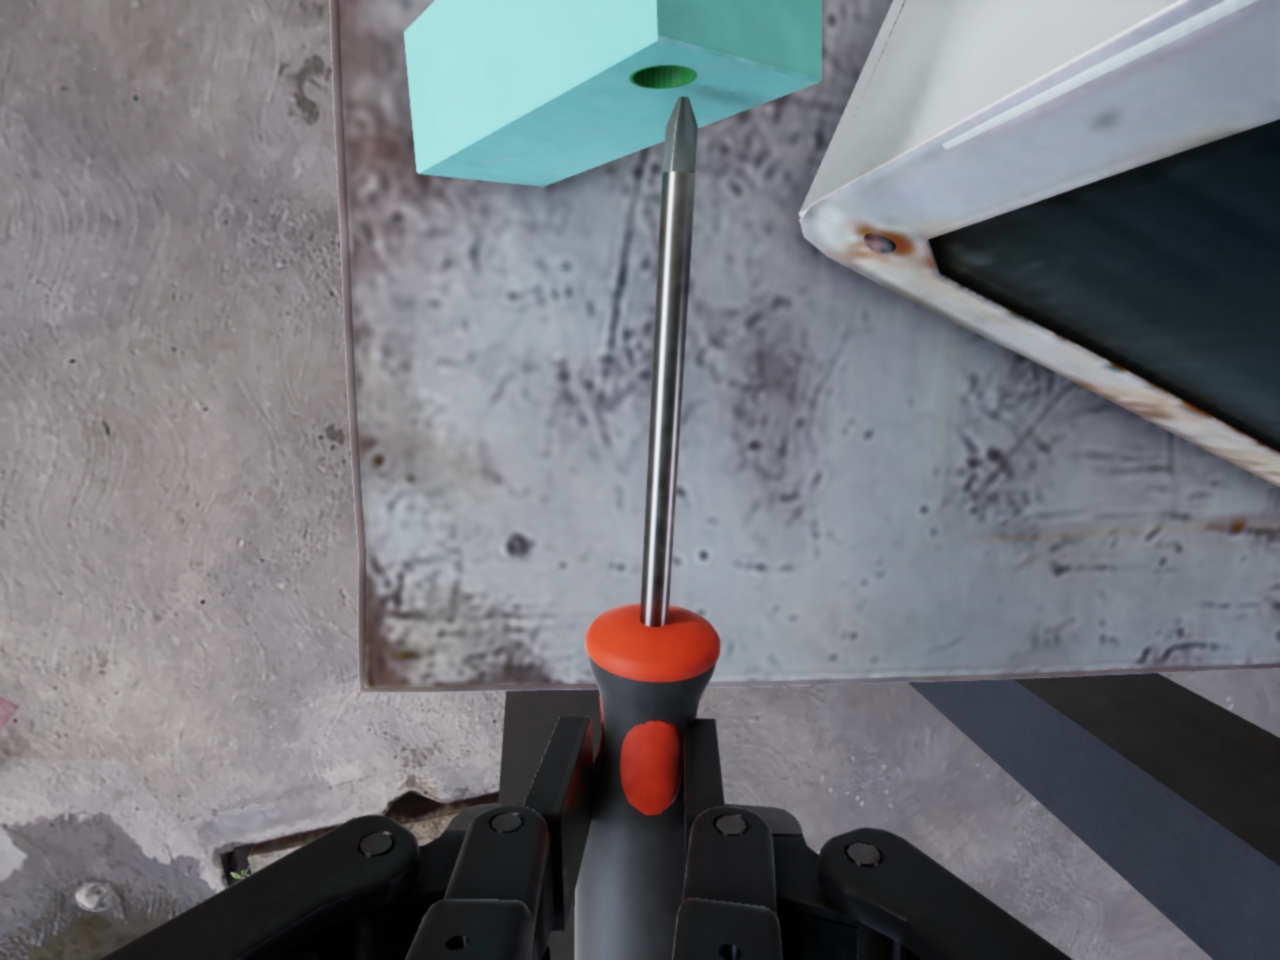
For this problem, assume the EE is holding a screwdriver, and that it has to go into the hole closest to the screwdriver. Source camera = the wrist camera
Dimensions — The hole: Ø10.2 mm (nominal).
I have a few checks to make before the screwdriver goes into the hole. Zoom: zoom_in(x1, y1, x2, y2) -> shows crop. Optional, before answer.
zoom_in(610, 50, 800, 240)
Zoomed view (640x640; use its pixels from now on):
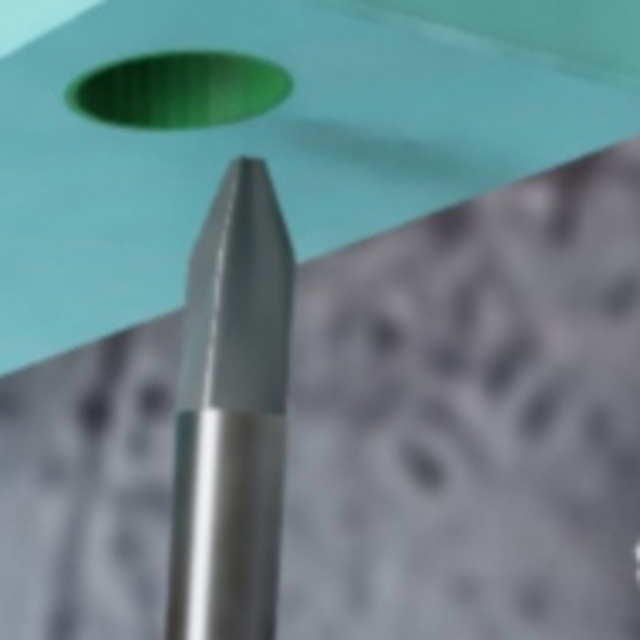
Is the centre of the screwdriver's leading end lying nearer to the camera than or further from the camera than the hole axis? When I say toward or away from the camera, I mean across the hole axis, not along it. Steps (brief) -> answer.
Leading end at (247,159), hole at (178,92)
Gap along the axis ≈ 2.3 mm
Pushed straight in, it lands at (245,109)
Its miss has a component of 21.6 px further from the camera
Scale that way ≈ 7.01 px/mm
Offset = 21.6 / 7.01 = 3.1 mm
Answer: further
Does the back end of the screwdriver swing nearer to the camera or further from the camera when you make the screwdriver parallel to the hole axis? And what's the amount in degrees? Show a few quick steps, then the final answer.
If it were straight, the screwdriver would be seen about 73° from end-on
It's seen about 78° from end-on
Its back end leans 78 - 73 = 5° further from the camera, so its leading end points nearer to the camera
Answer: nearer, 5 deg
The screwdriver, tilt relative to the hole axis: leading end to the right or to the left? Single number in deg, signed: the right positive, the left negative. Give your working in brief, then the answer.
Leading end at (247,159)
10 mm back along its center line: (235,375)
If it were straight, that would be at (252,372)
The difference has a component of 17.6 px to the left
At about 19.72 px/mm, that's 17.6 / 19.72 = 0.9 mm
Its back end leans asin(0.9 / 10) = 5° that way, so its leading end points to the right
Answer: 5
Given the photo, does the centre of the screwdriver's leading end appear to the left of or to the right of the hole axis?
right
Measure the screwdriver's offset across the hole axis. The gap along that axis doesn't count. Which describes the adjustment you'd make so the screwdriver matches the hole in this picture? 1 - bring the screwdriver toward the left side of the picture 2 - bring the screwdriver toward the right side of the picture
1
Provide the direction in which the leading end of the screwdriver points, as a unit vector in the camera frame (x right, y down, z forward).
[0.05, -0.96, -0.27]
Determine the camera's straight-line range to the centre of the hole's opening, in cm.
13.6 cm
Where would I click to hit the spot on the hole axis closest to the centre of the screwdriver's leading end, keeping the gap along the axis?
(180,143)
